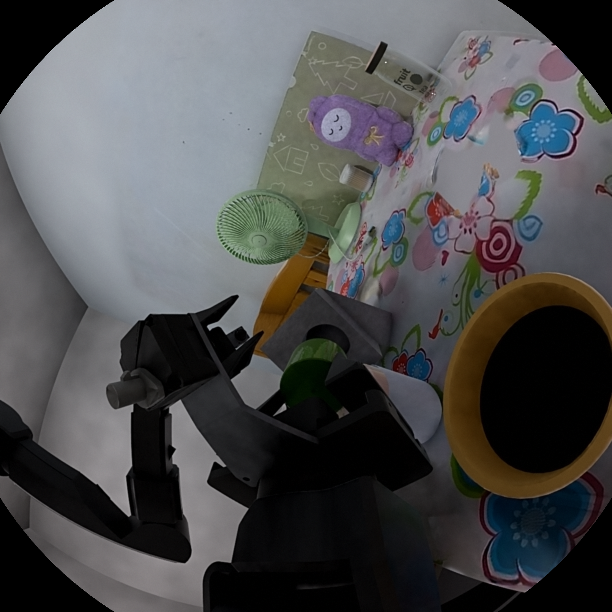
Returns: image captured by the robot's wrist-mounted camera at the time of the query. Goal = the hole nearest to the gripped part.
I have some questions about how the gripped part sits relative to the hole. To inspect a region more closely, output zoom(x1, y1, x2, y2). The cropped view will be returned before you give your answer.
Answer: zoom(250, 290, 370, 410)
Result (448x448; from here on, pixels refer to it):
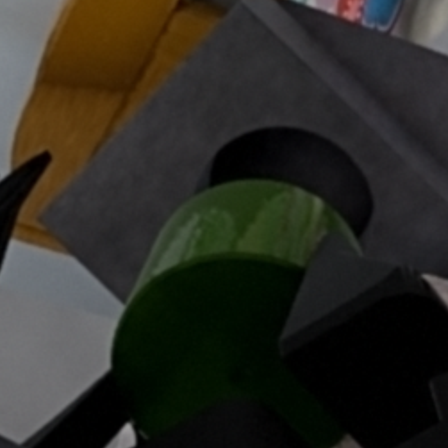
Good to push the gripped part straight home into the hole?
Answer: No. Swing the gripped part's rear end 4.4 deg left, pivoting on its leading end. Move the gripped part 2 mm to the near side. Then push it straight in.
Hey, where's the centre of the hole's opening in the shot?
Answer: [282, 216]
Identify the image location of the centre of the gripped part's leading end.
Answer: [256, 282]
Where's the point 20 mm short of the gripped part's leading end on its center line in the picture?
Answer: [250, 319]
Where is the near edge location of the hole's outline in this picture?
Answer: [313, 132]
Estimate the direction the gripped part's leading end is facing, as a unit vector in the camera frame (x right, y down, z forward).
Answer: [0.12, -0.17, 0.98]
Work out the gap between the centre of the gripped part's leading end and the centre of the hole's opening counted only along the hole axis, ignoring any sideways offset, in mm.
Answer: 47
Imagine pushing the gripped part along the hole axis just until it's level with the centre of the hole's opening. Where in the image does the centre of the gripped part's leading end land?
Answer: [279, 223]
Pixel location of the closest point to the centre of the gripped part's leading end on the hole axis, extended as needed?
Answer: [260, 274]
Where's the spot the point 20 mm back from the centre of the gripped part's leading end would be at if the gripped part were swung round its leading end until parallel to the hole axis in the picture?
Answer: [244, 315]
